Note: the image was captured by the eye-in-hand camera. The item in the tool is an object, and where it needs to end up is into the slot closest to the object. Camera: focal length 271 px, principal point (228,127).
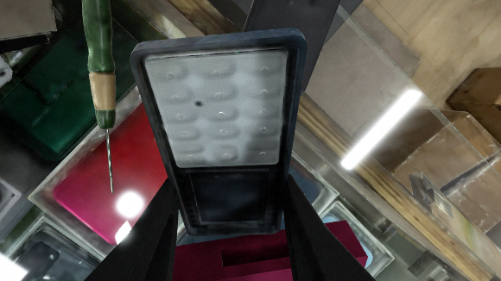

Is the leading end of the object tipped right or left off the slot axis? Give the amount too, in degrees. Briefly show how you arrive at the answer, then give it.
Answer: Leading end at (233,231)
50 mm back along its center line: (226,176)
If it were straight, that would be at (224,161)
The difference has a component of 2.5 px right
At about 2.24 px/mm, that's 2.5 / 2.24 = 1.1 mm
Its back end leans asin(1.1 / 50) = 1° that way, so its leading end points left
So: Left, 1°
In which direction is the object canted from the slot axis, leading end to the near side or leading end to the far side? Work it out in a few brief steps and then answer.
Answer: If it were straight, the object would be seen about 37° from end-on
It's seen about 26° from end-on
Its back end leans 37 - 26 = 11° to the near side, so its leading end points to the far side
So: Far side
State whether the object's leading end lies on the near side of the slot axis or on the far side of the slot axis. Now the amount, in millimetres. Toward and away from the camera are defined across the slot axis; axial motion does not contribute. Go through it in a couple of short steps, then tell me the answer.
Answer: Leading end at (233,231), slot at (271,250)
Gap along the axis ≈ 10.7 mm
Pushed straight in, it lands at (234,242)
Its miss has a component of 8.7 px to the far side
Scale that way ≈ 1.6 px/mm
Offset = 8.7 / 1.6 = 5.4 mm
So: Far side, 5.4 mm
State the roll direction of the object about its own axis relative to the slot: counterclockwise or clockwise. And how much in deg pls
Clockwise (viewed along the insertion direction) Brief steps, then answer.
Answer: Across its leading end, its midline runs from (190,232) to (276,230)
Matched to the slot, that would run from (190,237) to (275,224)
So it's rolled about 8° clockwise
So: Clockwise, 8°
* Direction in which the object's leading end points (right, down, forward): [0.06, 0.73, 0.68]
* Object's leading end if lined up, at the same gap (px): (271,238)
